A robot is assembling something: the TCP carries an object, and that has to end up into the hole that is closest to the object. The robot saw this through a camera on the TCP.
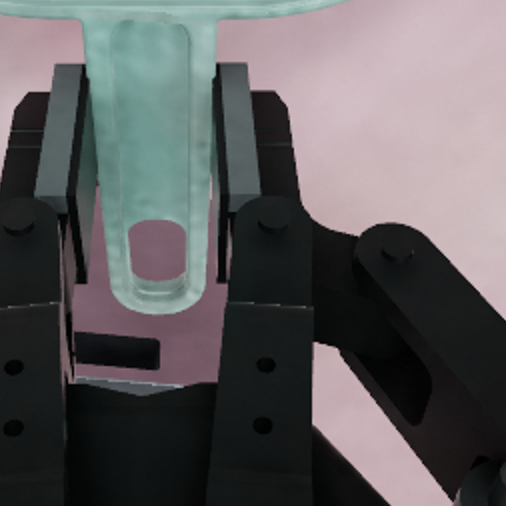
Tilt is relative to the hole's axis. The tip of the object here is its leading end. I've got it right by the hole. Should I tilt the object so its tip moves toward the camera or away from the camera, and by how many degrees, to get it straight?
Tip toward the camera, 9.5°

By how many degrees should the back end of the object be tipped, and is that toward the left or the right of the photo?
7.6°, toward the right.

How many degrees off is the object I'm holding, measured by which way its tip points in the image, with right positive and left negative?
7.6°

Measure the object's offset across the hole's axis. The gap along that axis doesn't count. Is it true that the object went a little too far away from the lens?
No

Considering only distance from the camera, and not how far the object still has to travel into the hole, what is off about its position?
It is too close to the camera

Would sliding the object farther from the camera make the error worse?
No

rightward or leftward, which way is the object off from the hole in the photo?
rightward

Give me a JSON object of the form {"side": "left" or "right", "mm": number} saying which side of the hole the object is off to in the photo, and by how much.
{"side": "right", "mm": 9.9}
